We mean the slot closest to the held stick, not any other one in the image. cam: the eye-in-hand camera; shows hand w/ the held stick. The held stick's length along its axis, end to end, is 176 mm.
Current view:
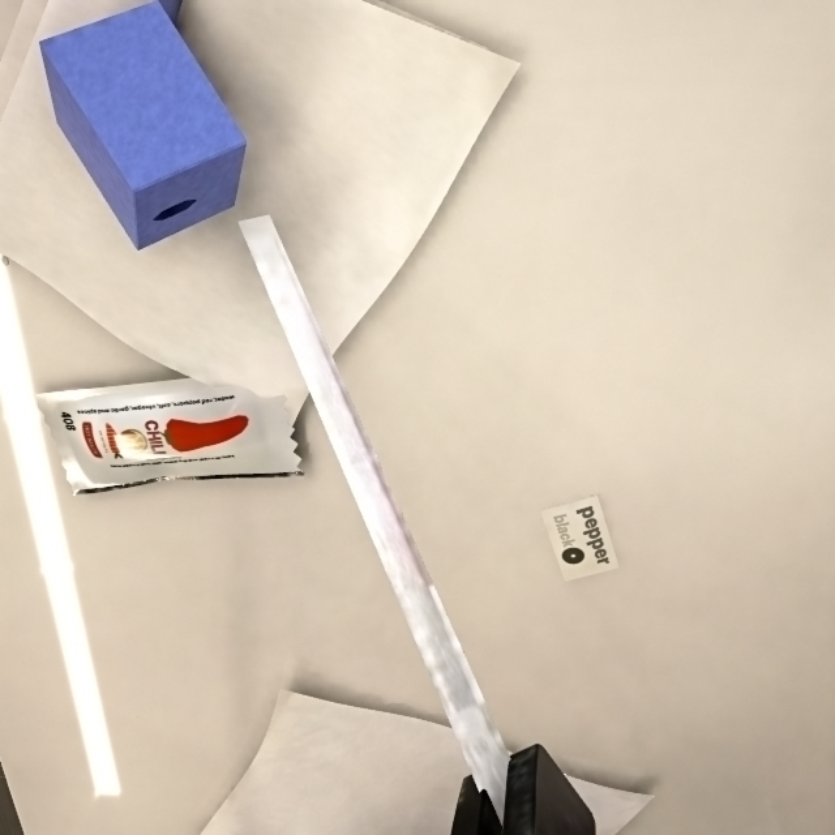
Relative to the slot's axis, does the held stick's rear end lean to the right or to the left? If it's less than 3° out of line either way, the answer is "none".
left
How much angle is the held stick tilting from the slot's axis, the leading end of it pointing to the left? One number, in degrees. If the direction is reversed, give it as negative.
-8.1
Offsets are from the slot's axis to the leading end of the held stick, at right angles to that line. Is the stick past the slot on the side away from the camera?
Yes
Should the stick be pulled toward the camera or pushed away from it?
pulled
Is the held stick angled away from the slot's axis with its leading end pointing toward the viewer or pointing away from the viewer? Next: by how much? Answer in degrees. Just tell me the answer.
19.9° away
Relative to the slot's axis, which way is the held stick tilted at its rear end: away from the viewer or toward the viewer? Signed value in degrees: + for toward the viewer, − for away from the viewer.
19.9
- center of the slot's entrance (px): (175, 210)
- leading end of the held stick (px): (253, 218)
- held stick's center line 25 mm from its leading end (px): (286, 293)
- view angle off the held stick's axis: 52.2°
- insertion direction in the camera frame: [-0.54, -0.84, 0.01]
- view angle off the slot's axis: 69.0°
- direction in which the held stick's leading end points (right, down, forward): [-0.40, -0.84, 0.36]
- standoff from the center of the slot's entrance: 11.3 mm
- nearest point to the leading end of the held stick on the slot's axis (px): (198, 246)
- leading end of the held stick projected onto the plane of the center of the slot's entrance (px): (230, 182)
